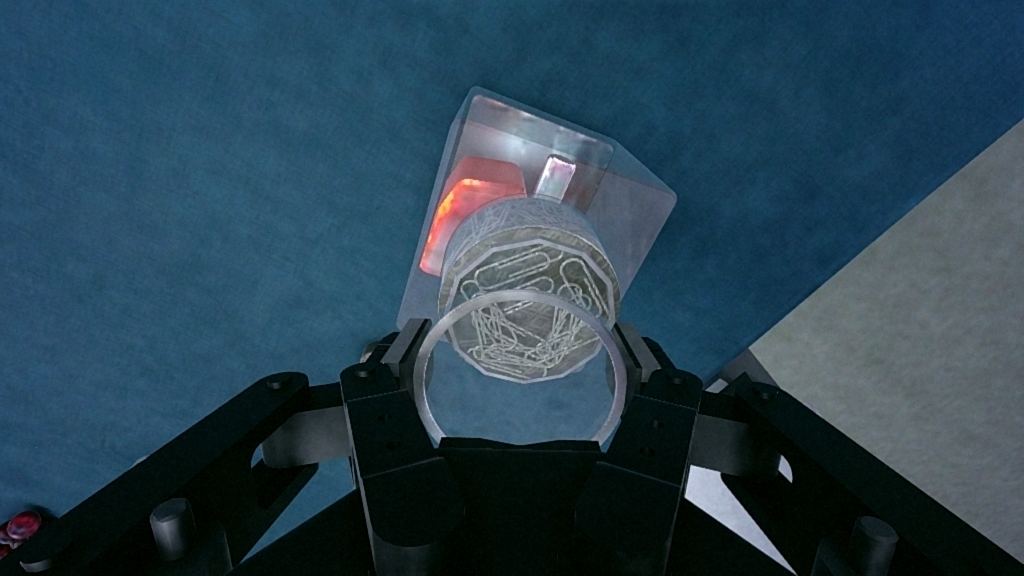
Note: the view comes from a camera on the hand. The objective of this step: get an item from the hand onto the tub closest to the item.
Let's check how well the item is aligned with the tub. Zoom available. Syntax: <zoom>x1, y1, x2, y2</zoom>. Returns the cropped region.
<zoom>330, 140, 730, 540</zoom>
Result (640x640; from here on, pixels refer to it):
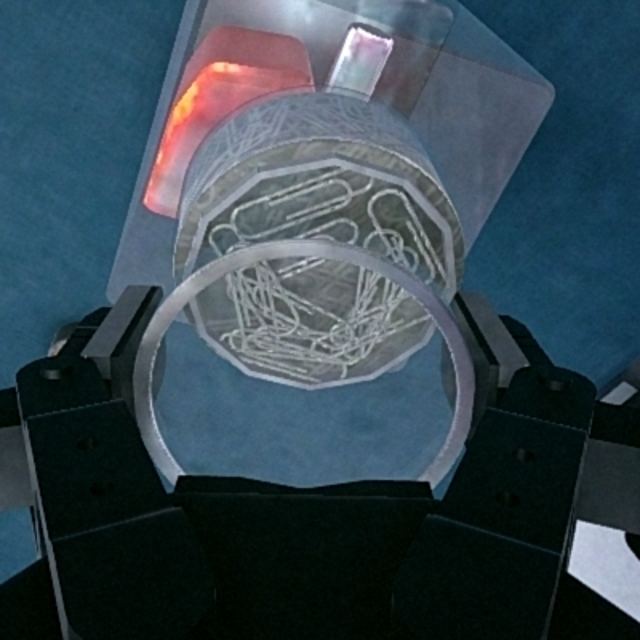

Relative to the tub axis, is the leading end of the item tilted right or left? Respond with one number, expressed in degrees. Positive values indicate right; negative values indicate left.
2.3

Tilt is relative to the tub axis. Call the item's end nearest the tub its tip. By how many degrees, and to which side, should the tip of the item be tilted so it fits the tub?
2.3° to the left

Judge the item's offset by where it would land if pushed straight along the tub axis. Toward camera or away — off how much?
11.9 mm away from the camera.

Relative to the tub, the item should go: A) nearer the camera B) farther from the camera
A

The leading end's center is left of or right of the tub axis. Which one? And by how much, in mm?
5.2 mm left

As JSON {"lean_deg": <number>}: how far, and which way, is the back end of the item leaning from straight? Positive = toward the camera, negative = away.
{"lean_deg": 11.4}

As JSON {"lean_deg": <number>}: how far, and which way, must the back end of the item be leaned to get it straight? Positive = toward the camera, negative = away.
{"lean_deg": -11.4}

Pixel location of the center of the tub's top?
[321, 285]

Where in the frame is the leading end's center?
[303, 368]

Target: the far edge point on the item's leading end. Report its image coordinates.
[317, 498]

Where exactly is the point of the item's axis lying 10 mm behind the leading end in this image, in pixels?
[303, 395]

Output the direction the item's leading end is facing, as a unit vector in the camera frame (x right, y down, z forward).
[0.02, -0.33, 0.95]

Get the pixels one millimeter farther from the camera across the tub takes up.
4.2

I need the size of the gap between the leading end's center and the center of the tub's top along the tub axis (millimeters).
10.2

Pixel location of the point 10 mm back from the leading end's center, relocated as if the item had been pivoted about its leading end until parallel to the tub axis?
[306, 404]

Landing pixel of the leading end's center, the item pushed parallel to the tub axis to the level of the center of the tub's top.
[300, 335]
